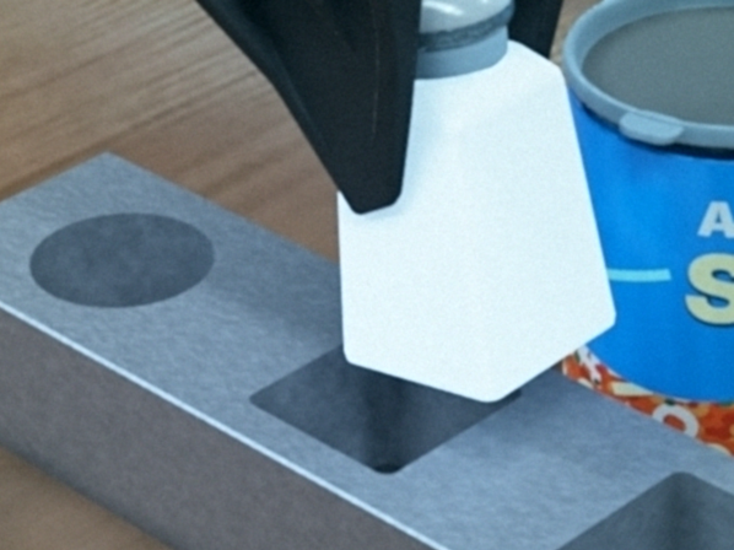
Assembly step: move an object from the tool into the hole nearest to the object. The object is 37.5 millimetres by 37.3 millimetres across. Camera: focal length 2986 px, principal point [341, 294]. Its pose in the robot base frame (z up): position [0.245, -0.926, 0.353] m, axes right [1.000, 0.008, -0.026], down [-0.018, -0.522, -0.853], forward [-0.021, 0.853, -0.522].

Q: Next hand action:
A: Swing the object's top 6.5° right and 6.3° towards the camera, pivoting on its lower end. Twist it 2.6° clockwise, as seen from its top. Shift the object 18.3 mm left and 7.2 mm away from the camera. Then push it straight in.
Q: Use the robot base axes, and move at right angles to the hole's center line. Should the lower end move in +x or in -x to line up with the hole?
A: -x
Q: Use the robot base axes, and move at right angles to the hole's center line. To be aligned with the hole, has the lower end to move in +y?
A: Yes
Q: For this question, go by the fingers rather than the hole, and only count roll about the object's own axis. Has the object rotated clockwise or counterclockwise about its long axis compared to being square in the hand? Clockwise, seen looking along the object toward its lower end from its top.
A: Counterclockwise
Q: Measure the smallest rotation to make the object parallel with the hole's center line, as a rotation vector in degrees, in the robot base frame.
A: [6, 6, 0]
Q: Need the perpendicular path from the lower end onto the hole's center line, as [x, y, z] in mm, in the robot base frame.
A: [-18.2, 7.4, 0.0]
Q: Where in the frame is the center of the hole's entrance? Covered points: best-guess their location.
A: [385, 396]
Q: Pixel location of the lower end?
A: [481, 343]
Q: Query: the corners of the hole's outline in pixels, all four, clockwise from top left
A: [242, 399], [383, 320], [528, 392], [387, 478]
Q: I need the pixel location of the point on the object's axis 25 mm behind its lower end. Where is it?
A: [465, 222]
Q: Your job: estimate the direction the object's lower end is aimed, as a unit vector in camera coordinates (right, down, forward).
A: [0.14, 0.90, 0.42]
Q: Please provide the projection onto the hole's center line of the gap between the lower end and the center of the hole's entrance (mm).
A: 16.1
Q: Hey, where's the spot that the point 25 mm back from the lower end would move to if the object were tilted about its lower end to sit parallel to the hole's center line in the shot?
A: [480, 228]
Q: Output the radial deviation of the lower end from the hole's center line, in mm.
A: 19.6
